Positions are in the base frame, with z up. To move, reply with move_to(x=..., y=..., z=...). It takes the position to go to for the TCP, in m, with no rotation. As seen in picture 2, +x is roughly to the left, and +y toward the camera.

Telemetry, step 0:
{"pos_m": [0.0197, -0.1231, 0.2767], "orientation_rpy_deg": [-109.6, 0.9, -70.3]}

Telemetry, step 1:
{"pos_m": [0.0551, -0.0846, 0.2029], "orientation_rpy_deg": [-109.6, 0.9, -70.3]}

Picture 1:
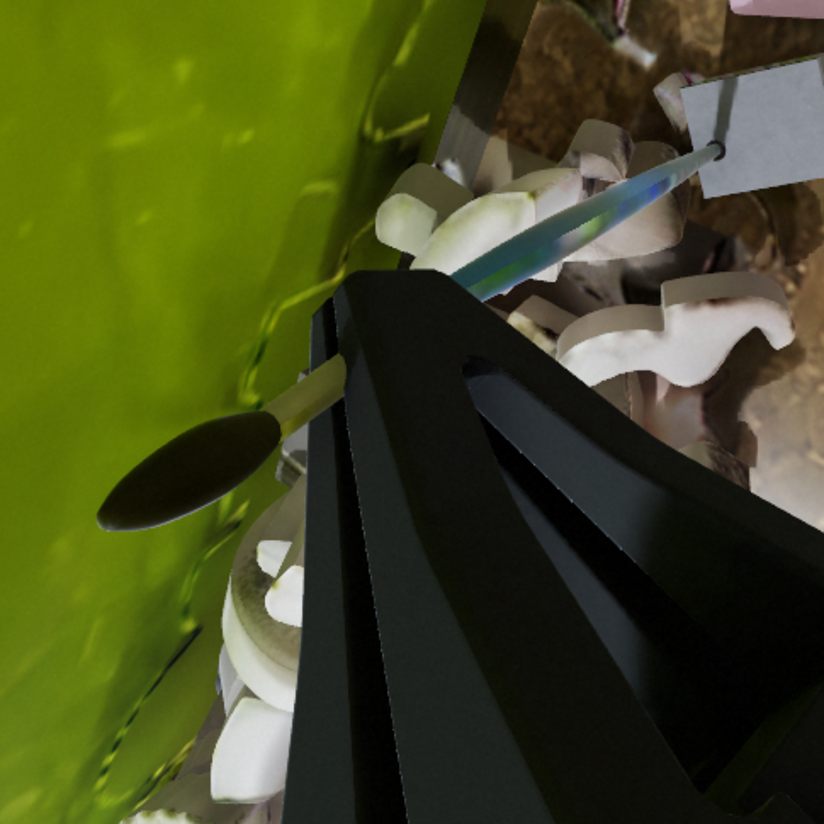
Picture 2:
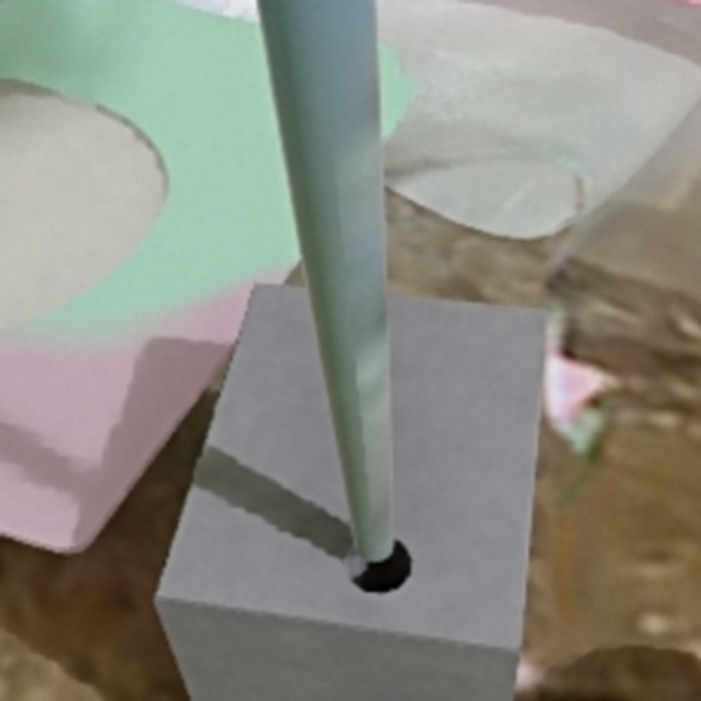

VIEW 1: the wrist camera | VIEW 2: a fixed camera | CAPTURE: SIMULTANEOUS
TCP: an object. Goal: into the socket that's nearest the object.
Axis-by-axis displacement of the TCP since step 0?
[0.0354, 0.0385, -0.0738]

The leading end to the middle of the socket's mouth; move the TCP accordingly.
move_to(x=0.0548, y=-0.0841, z=0.2005)

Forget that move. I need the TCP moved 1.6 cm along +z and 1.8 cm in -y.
move_to(x=0.0551, y=-0.1026, z=0.2189)
